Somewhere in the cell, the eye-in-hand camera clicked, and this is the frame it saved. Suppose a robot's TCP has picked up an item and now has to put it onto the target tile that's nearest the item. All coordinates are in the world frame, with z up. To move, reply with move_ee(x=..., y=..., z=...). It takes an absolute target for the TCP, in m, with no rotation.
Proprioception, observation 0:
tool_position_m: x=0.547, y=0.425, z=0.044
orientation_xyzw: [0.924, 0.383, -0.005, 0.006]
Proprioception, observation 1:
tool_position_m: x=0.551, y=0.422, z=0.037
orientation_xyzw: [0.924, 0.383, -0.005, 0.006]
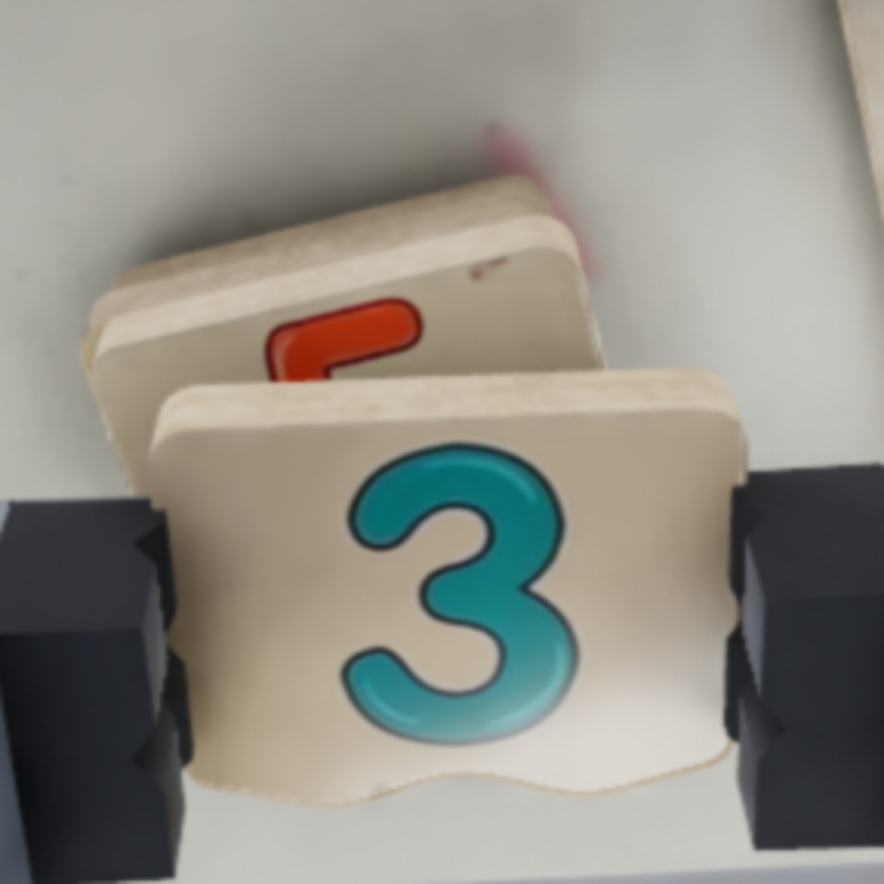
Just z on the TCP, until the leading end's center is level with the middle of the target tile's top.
move_ee(x=0.551, y=0.422, z=0.019)

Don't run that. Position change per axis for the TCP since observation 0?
x=0.004, y=-0.003, z=-0.007
